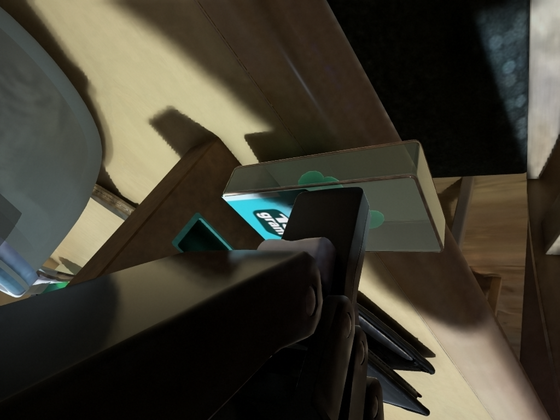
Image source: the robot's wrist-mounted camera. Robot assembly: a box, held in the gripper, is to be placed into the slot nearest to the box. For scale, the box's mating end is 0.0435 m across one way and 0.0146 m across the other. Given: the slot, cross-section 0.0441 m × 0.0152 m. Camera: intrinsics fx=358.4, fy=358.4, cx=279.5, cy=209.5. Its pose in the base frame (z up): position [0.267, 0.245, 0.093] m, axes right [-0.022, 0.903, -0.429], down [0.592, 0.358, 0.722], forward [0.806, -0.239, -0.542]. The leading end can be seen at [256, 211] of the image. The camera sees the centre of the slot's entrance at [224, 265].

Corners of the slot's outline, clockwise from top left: [199, 216], [263, 281], [247, 310], [176, 245]
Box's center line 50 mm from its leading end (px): [374, 202]
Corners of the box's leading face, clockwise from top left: [233, 165], [285, 224], [277, 251], [219, 195]
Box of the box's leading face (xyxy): [219, 165, 285, 251]
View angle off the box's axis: 53°
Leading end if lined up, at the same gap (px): [242, 265]
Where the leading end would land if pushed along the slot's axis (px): [239, 214]
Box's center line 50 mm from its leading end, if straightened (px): [360, 195]
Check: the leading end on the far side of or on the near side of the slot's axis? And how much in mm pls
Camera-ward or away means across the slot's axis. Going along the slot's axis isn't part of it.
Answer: Far side, 10 mm
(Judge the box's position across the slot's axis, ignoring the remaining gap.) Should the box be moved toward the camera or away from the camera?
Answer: toward the camera
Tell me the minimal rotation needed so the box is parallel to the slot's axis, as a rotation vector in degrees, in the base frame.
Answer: [5, 4, 10]
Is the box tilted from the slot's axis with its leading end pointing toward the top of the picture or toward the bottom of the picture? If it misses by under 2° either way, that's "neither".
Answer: Up
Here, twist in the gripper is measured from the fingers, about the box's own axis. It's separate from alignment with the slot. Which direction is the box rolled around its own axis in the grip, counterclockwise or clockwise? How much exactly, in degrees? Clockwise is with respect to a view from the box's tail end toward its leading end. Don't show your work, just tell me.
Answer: Counterclockwise, 10°
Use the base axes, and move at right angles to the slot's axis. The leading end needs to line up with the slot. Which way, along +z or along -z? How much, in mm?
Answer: +z, 22 mm
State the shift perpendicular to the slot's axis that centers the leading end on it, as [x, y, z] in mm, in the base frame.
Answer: [5.8, 4.9, 21.9]
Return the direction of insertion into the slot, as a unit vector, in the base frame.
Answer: [0.64, -0.77, 0.00]
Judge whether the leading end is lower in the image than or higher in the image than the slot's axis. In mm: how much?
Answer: Higher, 21 mm
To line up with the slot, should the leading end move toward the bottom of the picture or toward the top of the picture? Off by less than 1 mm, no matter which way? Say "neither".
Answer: Down
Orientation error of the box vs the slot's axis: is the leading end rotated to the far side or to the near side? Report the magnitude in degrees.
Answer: Near side, 11°
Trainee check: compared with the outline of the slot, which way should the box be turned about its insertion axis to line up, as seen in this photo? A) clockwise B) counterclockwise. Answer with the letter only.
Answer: A
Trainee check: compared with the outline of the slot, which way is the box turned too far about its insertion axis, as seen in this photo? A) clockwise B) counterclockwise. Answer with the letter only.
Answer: B
